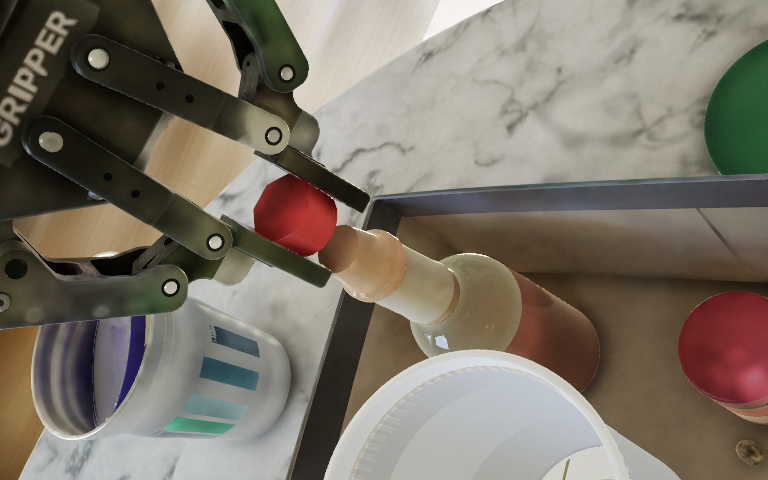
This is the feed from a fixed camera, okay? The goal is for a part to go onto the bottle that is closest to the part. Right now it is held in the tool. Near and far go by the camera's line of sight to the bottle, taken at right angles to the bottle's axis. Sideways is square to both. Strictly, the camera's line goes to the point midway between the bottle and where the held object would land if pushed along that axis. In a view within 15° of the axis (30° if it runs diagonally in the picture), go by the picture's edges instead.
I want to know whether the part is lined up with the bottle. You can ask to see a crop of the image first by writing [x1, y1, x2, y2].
[250, 200, 380, 330]
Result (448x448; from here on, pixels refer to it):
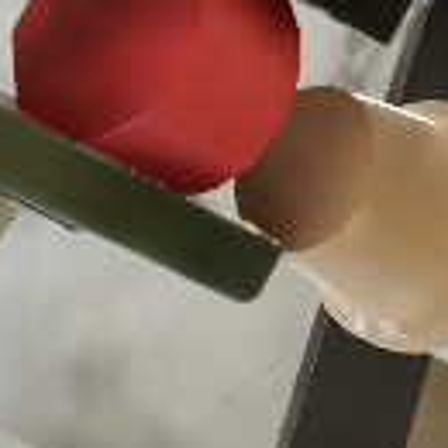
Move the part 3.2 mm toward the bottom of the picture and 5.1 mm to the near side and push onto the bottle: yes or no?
Yes. It's already straight, so go ahead.
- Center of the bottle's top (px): (302, 168)
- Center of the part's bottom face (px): (205, 82)
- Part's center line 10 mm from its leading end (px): (137, 46)
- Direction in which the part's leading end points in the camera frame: [0.58, 0.32, 0.75]
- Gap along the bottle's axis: 12.5 mm
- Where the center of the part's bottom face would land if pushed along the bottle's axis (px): (284, 122)
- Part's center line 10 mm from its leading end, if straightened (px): (138, 48)
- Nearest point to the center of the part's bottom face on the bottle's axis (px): (223, 128)
